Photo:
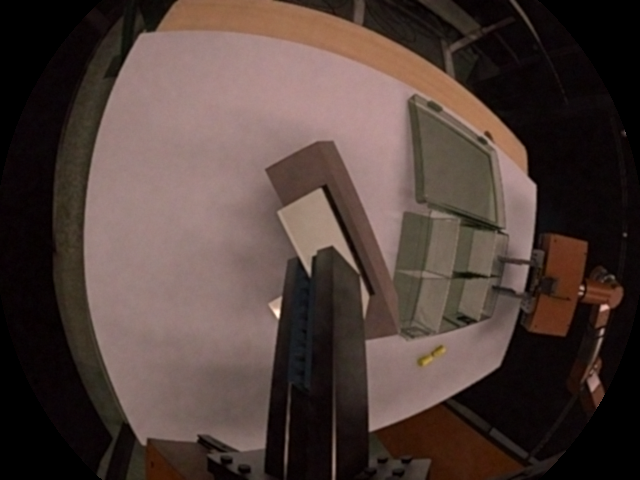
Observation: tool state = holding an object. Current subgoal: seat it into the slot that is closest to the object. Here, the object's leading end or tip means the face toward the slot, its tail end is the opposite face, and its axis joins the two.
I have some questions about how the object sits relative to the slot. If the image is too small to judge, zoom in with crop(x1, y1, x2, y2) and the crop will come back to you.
crop(220, 130, 430, 340)
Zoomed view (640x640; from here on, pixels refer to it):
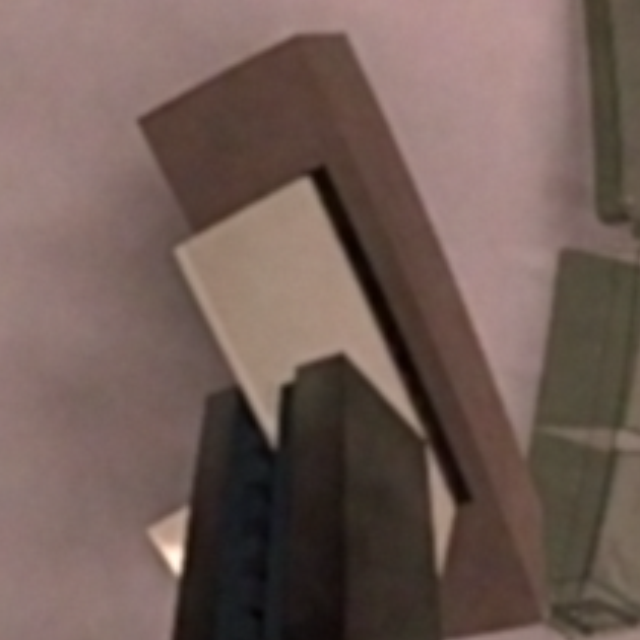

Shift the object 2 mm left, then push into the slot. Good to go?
Not yet. That move goes the wrong way. Swing the object's tail end 3° right, pivoting on its leading end. Move the object 2 mm right. Then slide it straight in.
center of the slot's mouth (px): (398, 353)
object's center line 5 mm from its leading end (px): (380, 371)
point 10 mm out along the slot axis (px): (389, 383)
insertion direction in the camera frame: [0.24, -0.42, 0.87]
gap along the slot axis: 3 mm
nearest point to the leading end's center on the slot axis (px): (395, 363)
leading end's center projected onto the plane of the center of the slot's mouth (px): (389, 347)
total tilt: 3°
